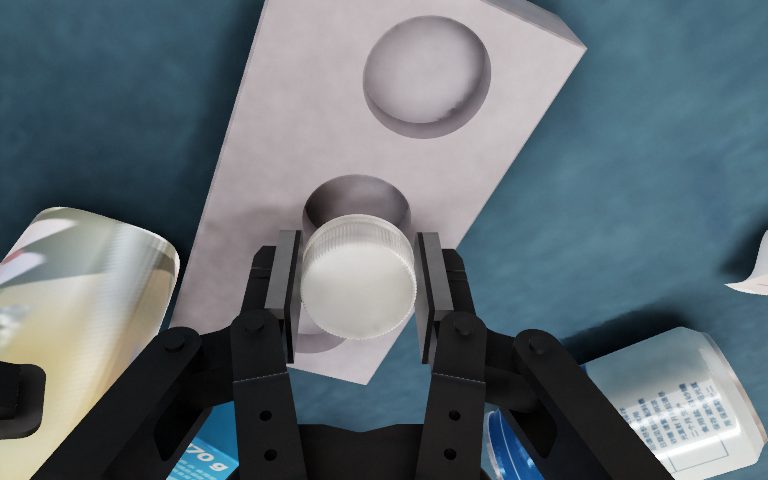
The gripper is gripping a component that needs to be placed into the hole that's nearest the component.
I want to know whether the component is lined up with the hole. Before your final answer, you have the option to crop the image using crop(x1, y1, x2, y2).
crop(270, 140, 500, 370)
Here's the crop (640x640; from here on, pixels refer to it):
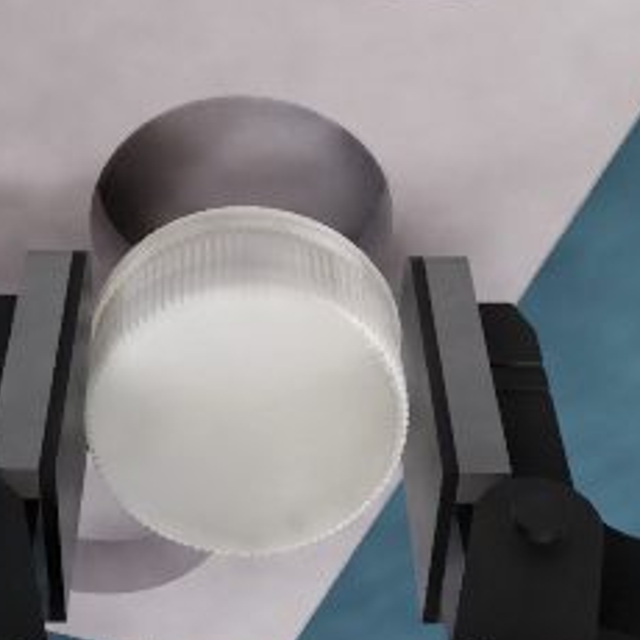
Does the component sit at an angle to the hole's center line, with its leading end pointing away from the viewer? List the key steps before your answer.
If it were straight, the component would be seen about 41° from end-on
It's seen about 30° from end-on
Its rear end leans 41 - 30 = 11° toward the viewer, so its leading end points away from the viewer
Answer: Yes
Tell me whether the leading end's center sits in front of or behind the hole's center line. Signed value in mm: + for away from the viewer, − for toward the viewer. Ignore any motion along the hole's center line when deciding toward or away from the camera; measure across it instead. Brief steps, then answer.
Leading end at (245, 346), hole at (242, 224)
Gap along the axis ≈ 16.5 mm
Pushed straight in, it lands at (245, 261)
Its miss has a component of 36.3 px away from the viewer
Scale that way ≈ 6.35 px/mm
Offset = 36.3 / 6.35 = 5.7 mm
Answer: +5.7
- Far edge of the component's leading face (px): (246, 476)
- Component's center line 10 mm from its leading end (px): (246, 391)
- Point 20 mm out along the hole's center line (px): (242, 329)
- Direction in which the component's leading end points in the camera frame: [-0.05, -0.46, 0.89]
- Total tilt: 11°
